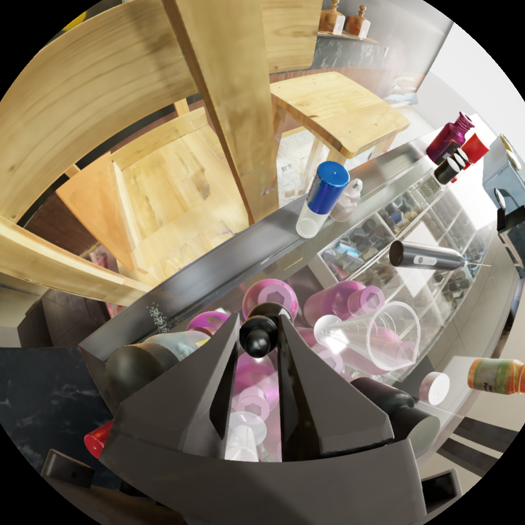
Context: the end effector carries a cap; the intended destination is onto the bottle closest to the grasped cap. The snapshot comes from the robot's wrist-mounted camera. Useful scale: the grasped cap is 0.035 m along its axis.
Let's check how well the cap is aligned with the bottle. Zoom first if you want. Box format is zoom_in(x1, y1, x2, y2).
zoom_in(210, 270, 310, 370)
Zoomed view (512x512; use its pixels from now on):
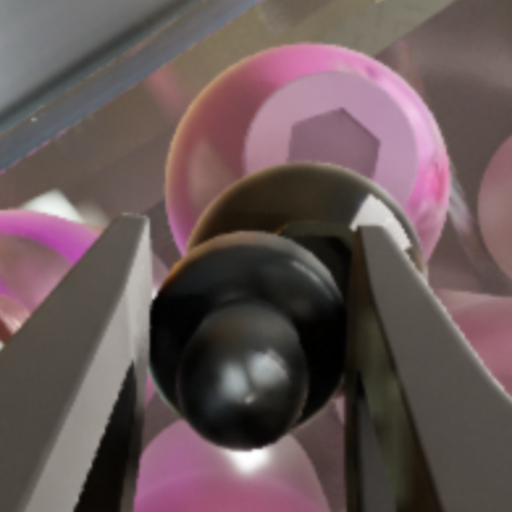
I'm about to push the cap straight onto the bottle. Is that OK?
No. Tilt the cap's tail end 8 deg up in the image, pivoting on its leading end. Shift the cap 8.0 mm right and 3.9 mm up in the image. Then slide it straight on.
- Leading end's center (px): (249, 323)
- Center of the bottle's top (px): (316, 288)
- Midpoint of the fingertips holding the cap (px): (250, 264)
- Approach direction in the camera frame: [-0.02, 0.27, 0.96]
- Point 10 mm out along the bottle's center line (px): (322, 291)
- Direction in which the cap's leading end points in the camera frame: [0.01, 0.13, 0.99]
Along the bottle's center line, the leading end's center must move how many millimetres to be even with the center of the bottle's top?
Unclear from nearly end-on: probably 0 to 8 mm. A side view would settle it.
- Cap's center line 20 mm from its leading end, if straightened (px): (250, 335)
